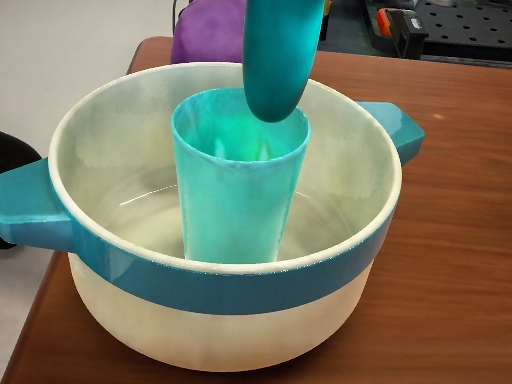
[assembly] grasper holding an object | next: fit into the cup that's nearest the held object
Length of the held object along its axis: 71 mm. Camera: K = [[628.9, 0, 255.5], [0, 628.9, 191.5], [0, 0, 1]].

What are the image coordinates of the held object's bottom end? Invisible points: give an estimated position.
(269, 117)

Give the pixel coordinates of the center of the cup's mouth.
(241, 121)

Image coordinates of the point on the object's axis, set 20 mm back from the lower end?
(275, 66)

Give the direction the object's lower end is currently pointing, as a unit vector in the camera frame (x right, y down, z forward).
[-0.10, 0.77, 0.63]

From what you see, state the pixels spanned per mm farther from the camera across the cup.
1.5

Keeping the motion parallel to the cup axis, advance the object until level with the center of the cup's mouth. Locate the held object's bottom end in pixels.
(268, 120)

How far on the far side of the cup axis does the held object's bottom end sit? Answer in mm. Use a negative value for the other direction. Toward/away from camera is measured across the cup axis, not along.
2.5

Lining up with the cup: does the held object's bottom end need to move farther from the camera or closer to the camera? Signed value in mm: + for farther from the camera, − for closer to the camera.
-2.5

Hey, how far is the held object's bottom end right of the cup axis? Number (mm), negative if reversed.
9.4
